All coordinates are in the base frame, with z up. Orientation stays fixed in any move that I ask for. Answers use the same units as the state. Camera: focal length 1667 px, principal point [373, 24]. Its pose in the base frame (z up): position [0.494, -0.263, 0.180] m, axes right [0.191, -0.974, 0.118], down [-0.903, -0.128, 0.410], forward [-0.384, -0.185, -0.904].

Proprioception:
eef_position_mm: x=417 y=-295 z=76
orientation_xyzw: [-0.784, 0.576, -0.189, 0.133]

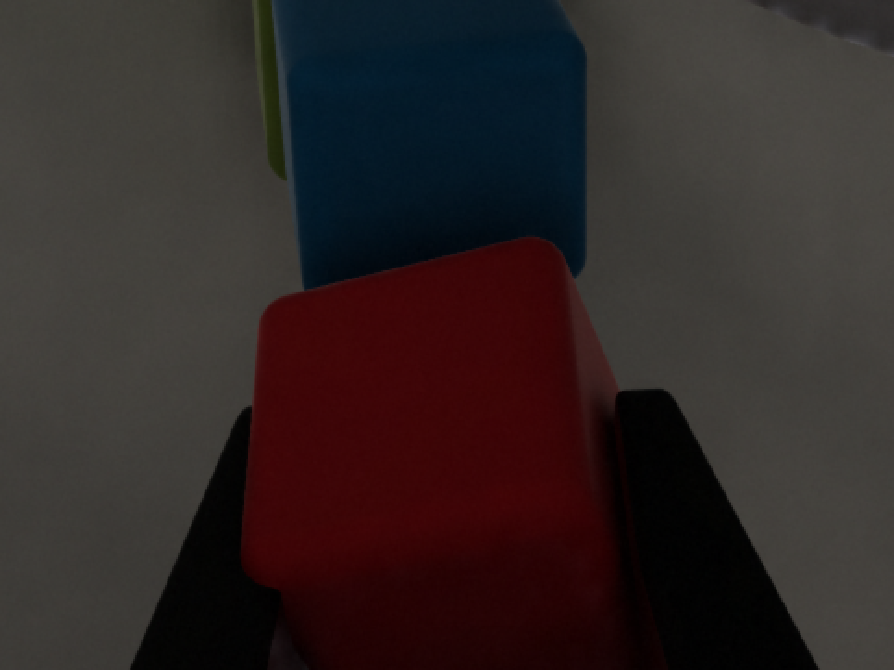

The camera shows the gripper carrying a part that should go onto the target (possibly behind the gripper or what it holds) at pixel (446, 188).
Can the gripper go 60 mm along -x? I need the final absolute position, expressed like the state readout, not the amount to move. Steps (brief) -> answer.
Now at x=417 y=-295 z=76
Move by x=-60 y=0 z=0
x: 417 - 60 = 357
y: -295 + 0 = -295
z: 76 + 0 = 76
=> x=357 y=-295 z=76
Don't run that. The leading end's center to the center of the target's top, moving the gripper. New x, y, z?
x=425 y=-295 z=62
